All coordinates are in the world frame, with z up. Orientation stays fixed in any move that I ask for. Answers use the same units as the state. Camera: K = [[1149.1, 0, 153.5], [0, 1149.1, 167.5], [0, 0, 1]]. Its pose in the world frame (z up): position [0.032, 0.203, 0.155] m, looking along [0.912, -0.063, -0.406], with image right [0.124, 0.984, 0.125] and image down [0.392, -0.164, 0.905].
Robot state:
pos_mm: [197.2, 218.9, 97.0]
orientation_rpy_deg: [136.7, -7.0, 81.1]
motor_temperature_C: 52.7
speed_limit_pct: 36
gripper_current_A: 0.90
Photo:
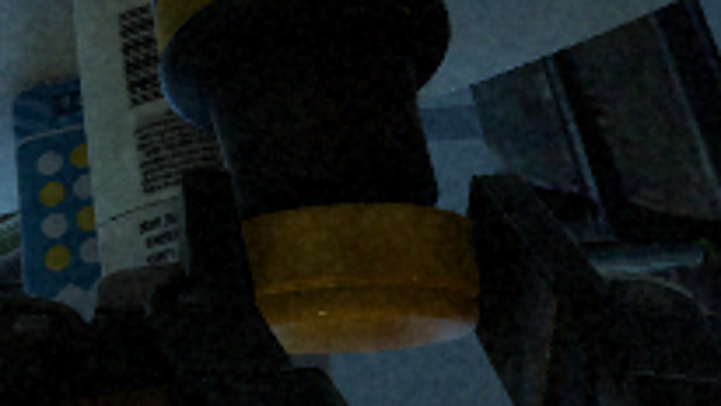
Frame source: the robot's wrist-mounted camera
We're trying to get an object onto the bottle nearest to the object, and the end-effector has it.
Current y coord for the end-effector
218.9 mm
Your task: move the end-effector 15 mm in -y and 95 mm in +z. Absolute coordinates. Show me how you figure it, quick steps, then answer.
Now at [197.2, 218.9, 97.0]
Move by [0.0, -15.0, 95.0]
x: 197.2 + 0.0 = 197.2
y: 218.9 - 15.0 = 203.9
z: 97.0 + 95.0 = 192.0
Final answer: [197.2, 203.9, 192.0]
